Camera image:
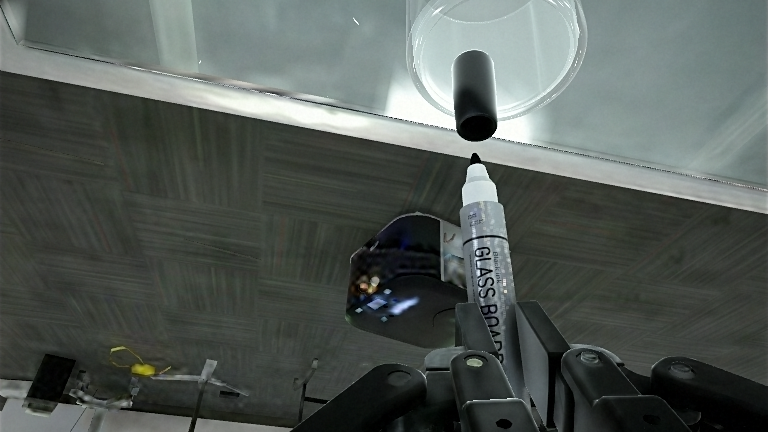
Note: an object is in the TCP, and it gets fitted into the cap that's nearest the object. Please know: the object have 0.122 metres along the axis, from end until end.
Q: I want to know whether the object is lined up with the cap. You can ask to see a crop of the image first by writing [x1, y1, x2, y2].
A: [410, 90, 540, 220]
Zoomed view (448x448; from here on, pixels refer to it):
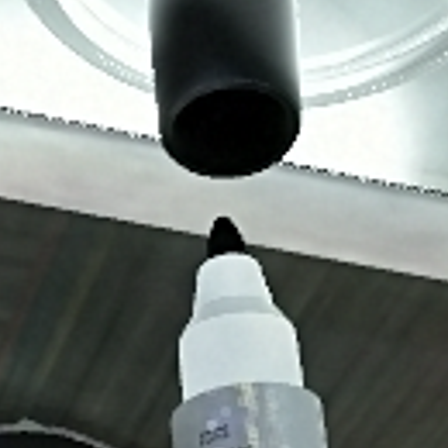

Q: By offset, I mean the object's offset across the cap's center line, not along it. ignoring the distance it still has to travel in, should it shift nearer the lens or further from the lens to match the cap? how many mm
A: nearer the lens, 1.7 mm

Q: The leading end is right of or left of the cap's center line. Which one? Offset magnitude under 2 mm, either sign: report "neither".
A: neither

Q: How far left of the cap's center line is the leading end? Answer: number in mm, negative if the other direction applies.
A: 1.6

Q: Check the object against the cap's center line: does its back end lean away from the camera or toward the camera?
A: away

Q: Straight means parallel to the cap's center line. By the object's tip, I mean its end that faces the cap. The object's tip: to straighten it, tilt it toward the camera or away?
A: Away, by 11°.

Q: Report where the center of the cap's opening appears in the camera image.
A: (230, 131)

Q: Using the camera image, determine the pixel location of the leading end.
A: (222, 218)

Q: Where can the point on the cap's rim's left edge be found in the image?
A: (170, 137)

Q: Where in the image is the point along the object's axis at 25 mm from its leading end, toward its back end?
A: (246, 422)

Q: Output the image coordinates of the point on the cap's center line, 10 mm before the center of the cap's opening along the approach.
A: (235, 195)

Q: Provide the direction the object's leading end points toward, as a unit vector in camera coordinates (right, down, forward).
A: [-0.03, -0.91, 0.42]

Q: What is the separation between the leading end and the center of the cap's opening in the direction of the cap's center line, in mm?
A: 11.7 mm

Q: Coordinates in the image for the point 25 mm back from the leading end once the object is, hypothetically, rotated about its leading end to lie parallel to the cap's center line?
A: (234, 398)

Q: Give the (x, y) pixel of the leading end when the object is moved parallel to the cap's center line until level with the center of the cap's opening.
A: (217, 143)
